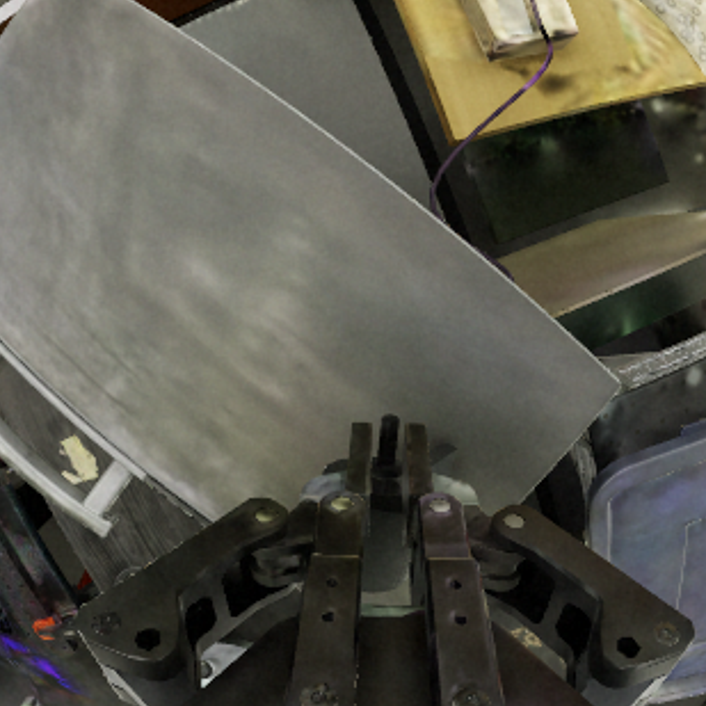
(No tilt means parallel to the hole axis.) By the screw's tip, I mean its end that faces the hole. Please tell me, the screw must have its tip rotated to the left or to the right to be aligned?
To the left.
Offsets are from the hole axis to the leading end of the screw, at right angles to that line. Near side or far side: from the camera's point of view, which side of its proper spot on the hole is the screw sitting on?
Near side
